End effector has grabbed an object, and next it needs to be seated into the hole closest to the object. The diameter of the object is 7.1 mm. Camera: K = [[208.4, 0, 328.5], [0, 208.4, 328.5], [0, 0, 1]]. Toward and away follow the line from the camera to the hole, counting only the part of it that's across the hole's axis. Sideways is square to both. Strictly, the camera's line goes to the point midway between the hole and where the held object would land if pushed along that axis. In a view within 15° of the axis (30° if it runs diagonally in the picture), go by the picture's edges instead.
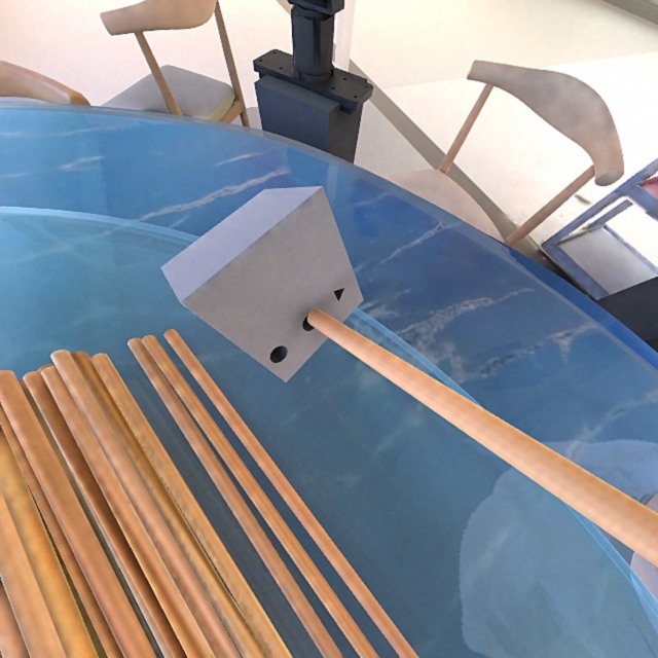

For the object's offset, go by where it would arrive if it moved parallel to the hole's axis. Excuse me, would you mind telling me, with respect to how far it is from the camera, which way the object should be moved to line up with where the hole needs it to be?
Farther from the camera
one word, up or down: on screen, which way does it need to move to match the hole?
down
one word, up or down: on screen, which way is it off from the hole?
up
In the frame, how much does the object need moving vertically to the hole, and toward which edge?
3.0 mm, toward the bottom edge
